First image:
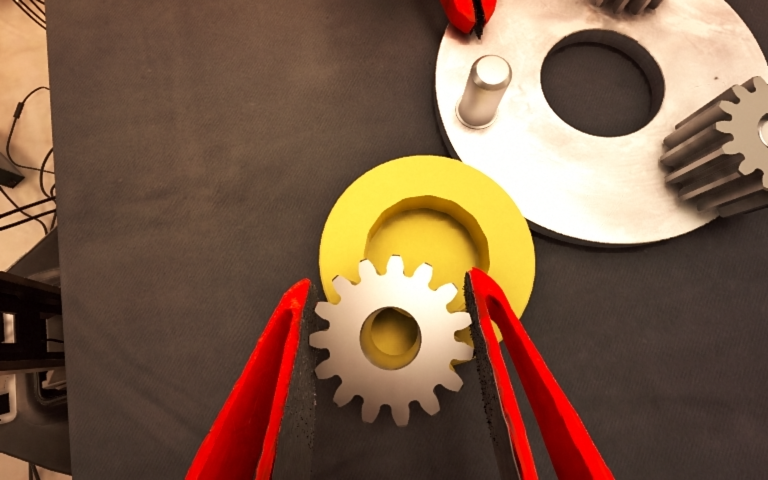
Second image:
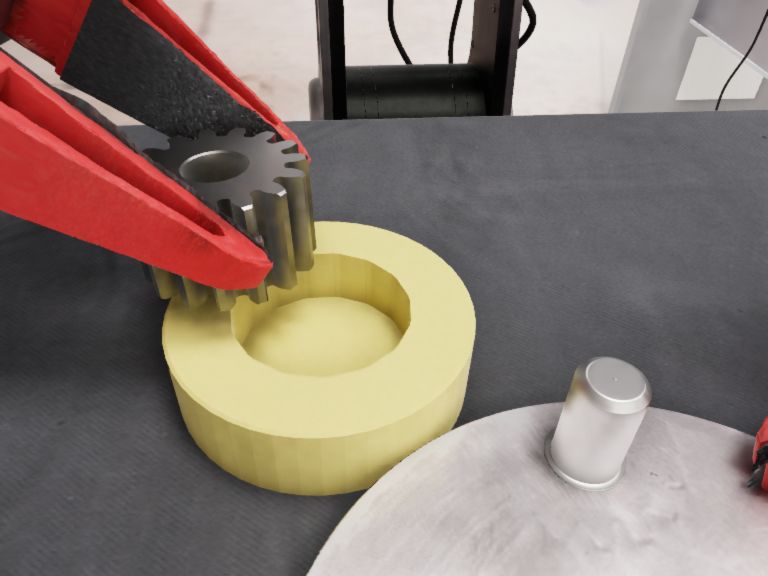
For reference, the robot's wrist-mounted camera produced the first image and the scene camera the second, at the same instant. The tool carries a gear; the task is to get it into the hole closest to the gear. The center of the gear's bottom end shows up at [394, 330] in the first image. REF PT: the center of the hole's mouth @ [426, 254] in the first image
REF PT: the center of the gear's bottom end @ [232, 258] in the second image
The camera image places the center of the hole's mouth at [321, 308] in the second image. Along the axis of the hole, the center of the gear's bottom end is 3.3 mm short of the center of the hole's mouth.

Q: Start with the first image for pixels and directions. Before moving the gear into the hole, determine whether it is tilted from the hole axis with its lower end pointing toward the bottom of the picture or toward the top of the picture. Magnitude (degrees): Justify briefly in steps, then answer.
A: Lower end at [394, 330]
20 mm back along its center line: [391, 335]
If it were straight, that would be at [394, 332]
The difference has a component of 3.5 px toward the bottom of the picture
At about 3.86 px/mm, that's 3.5 / 3.86 = 0.9 mm
Its rear end leans asin(0.9 / 20) = 3° that way, so its lower end points toward the top of the picture
So: Up, 3°
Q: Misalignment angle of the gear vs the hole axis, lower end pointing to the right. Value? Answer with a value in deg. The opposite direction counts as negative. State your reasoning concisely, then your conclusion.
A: Lower end at [394, 330]
20 mm back along its center line: [391, 335]
If it were straight, that would be at [394, 332]
The difference has a component of 3.2 px to the left
At about 3.75 px/mm, that's 3.2 / 3.75 = 0.9 mm
Its rear end leans asin(0.9 / 20) = 3° that way, so its lower end points to the right
So: +3
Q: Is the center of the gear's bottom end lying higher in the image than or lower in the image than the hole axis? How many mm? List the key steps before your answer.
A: Lower end at [394, 330], hole at [426, 254]
Gap along the axis ≈ 3.3 mm
Pushed straight in, it lands at [394, 330]
Its miss has a component of 75.3 px toward the bottom of the picture
Scale that way ≈ 3.01 px/mm
Offset = 75.3 / 3.01 = 25.0 mm
So: Lower, 25.0 mm
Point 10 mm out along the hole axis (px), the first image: [429, 249]
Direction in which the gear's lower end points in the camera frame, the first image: [0.07, 0.17, 0.98]
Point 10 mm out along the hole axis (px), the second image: [319, 276]
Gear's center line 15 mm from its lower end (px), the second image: [222, 206]
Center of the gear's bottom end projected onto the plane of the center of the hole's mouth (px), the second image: [234, 268]
